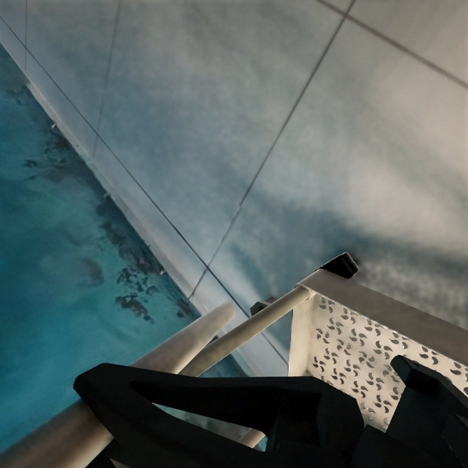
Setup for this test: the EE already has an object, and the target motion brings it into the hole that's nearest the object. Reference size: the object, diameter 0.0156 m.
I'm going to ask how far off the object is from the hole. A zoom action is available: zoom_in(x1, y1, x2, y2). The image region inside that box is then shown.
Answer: zoom_in(200, 270, 310, 380)
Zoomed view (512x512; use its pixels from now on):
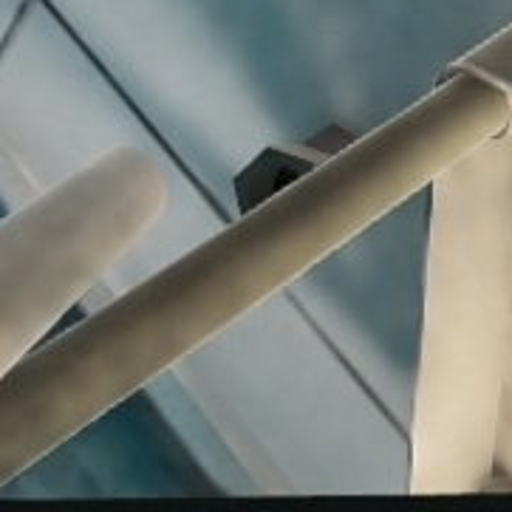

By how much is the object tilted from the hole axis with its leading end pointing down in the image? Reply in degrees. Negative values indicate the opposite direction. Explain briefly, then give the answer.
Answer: Leading end at [124, 189]
50 mm back along its center line: [51, 250]
If it were straight, that would be at [19, 201]
The difference has a component of 47.9 px down in the image
At about 6.88 px/mm, that's 47.9 / 6.88 = 7.0 mm
Its tail end leans asin(7.0 / 50) = 8° that way, so its leading end points up in the image
Answer: -8

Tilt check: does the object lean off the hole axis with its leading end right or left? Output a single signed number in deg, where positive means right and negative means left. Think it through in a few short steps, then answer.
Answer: Leading end at [124, 189]
50 mm back along its center line: [51, 250]
If it were straight, that would be at [19, 201]
The difference has a component of 31.1 px right
At about 6.22 px/mm, that's 31.1 / 6.22 = 5.0 mm
Its tail end leans asin(5.0 / 50) = 6° that way, so its leading end points left
Answer: -6

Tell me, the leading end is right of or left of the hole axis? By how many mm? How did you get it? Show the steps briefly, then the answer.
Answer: Leading end at [124, 189], hole at [277, 195]
Gap along the axis ≈ 161.4 mm
Pushed straight in, it lands at [306, 168]
Its miss has a component of 29.6 px right
Scale that way ≈ 3.49 px/mm
Offset = 29.6 / 3.49 = 8.5 mm
Answer: Right, 8.5 mm

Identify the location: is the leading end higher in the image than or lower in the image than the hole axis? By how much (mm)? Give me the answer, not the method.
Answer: Higher, 7.4 mm

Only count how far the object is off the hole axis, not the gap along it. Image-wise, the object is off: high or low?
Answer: High
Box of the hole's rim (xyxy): [248, 164, 307, 226]
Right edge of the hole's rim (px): [307, 195]
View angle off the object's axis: 16°
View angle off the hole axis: 13°
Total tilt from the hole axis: 10°
